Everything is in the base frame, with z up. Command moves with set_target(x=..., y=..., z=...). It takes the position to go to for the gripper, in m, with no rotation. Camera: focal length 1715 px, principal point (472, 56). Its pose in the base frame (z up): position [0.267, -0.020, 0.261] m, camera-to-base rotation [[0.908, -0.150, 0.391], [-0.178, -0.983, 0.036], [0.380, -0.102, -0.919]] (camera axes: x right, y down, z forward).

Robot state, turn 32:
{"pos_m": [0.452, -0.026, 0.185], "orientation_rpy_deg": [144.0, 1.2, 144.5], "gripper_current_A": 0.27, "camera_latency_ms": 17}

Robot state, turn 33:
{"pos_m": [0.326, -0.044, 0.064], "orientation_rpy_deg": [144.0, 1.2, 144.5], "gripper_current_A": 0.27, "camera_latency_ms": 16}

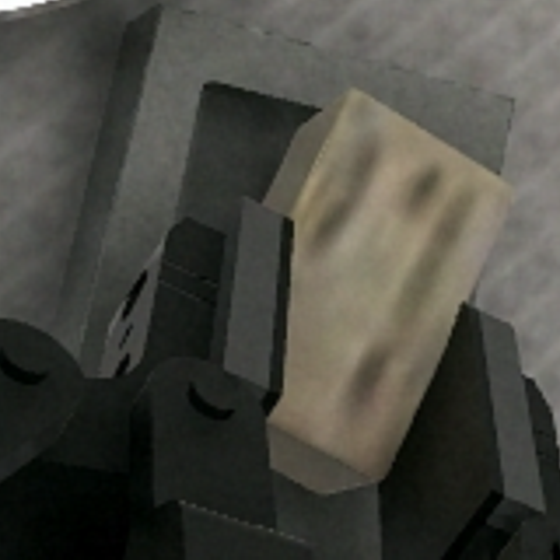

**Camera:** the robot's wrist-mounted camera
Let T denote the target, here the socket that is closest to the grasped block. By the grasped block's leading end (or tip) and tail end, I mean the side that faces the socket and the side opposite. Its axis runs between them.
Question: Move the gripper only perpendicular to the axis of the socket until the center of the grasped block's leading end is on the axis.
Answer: set_target(x=0.324, y=-0.037, z=0.064)

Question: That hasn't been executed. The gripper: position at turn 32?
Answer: [0.452, -0.026, 0.185]

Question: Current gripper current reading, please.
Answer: 0.27 A
